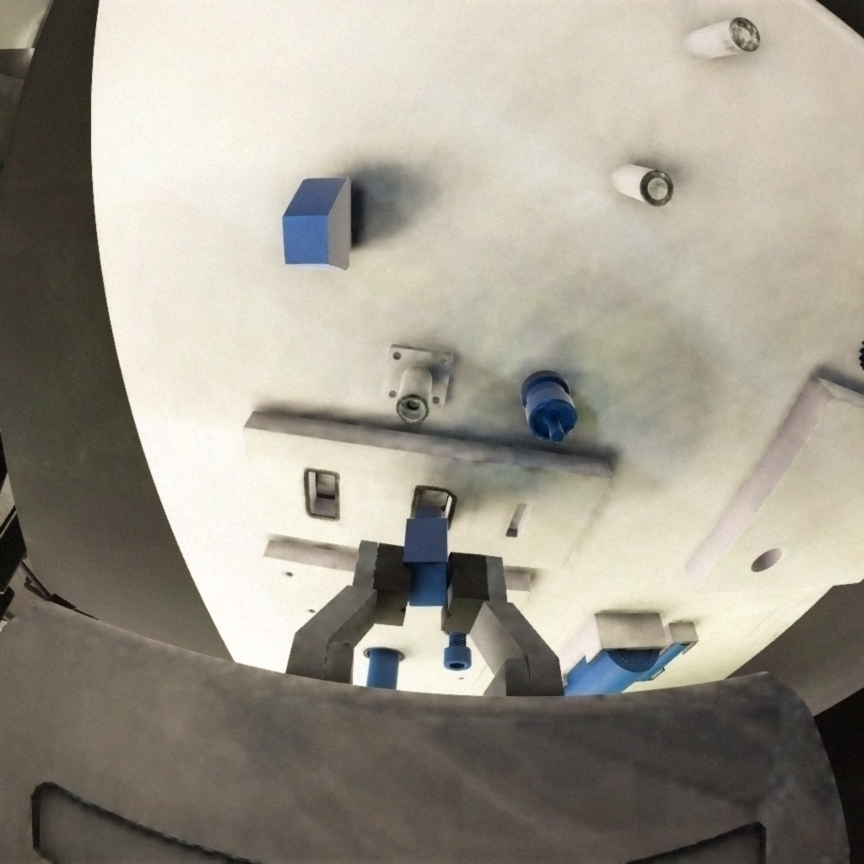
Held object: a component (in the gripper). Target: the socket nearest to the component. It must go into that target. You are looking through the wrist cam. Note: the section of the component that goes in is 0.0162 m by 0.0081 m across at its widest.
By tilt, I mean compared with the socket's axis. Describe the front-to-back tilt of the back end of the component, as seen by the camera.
Leaning toward the camera
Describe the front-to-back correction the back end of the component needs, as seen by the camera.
Leaning away from the camera
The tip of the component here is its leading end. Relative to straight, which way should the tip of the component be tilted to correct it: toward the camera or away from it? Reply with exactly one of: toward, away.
toward
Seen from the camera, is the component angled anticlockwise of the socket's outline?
Yes
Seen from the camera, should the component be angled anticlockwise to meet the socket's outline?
No
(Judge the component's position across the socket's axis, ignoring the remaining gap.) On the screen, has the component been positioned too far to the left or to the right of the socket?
It has been positioned too far to the left.
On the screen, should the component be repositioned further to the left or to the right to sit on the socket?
It should be repositioned further to the right.
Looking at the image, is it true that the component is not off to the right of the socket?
Yes
